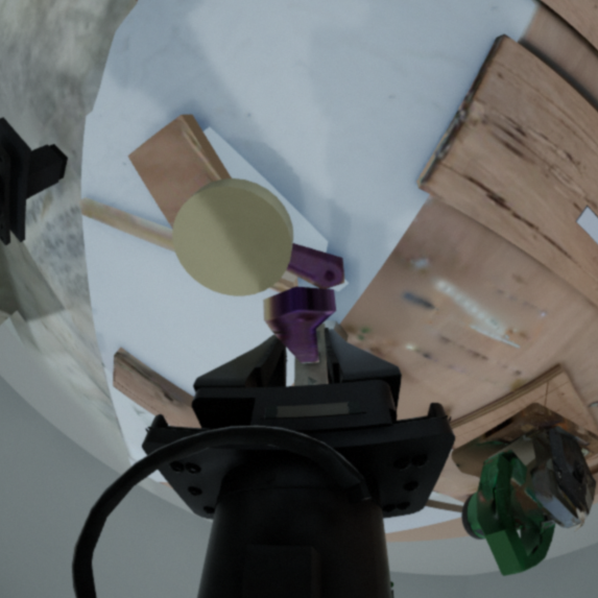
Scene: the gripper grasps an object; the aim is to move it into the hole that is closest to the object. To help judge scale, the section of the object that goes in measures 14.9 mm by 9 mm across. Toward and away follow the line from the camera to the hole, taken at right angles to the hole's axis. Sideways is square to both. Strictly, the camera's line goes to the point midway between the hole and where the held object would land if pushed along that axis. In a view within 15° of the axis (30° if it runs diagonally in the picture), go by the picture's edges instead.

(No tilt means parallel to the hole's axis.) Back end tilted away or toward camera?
toward
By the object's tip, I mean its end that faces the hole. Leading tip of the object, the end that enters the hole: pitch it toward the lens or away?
Toward the lens
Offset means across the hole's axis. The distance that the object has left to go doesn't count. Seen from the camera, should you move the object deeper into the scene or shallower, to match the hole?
Deeper
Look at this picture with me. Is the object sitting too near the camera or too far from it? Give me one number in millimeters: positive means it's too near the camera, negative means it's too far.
+1.5 mm
